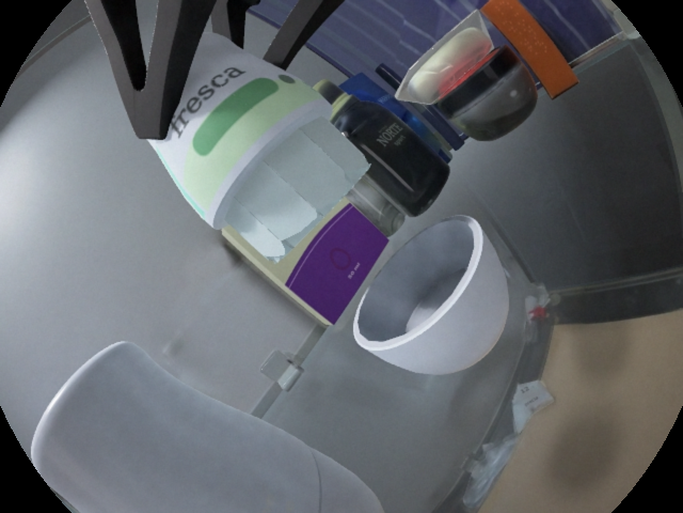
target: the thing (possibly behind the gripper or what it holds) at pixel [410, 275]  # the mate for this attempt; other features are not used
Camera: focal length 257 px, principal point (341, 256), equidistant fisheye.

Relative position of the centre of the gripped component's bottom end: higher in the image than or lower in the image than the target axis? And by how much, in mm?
4.5 mm lower
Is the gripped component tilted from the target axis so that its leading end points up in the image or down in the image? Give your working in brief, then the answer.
Leading end at (320, 212)
50 mm back along its center line: (217, 116)
If it were straight, that would be at (215, 122)
The difference has a component of 6.1 px up in the image
At about 2.91 px/mm, that's 6.1 / 2.91 = 2.1 mm
Its tail end leans asin(2.1 / 50) = 2° that way, so its leading end points down in the image
So: down
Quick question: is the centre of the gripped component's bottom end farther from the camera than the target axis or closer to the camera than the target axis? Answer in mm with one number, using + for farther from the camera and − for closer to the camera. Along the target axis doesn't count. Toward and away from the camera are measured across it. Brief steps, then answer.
Leading end at (320, 212), target at (410, 275)
Gap along the axis ≈ 33.5 mm
Pushed straight in, it lands at (392, 277)
Its miss has a component of 12.0 px farther from the camera
Scale that way ≈ 1.2 px/mm
Offset = 12.0 / 1.2 = 10.0 mm
So: 10.0
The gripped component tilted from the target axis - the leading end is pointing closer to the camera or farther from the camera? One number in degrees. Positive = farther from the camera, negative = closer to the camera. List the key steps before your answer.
If it were straight, the gripped component would be seen about 89° from end-on
It's seen about 87° from end-on
Its tail end leans 89 - 87 = 2° closer to the camera, so its leading end points farther from the camera
So: 2
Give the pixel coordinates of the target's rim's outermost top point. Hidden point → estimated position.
(458, 219)
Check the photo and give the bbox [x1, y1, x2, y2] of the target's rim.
[357, 219, 473, 341]
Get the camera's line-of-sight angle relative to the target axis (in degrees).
65
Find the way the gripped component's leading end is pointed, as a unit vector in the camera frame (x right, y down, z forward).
[0.71, 0.67, 0.23]
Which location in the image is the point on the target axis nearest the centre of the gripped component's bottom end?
(330, 202)
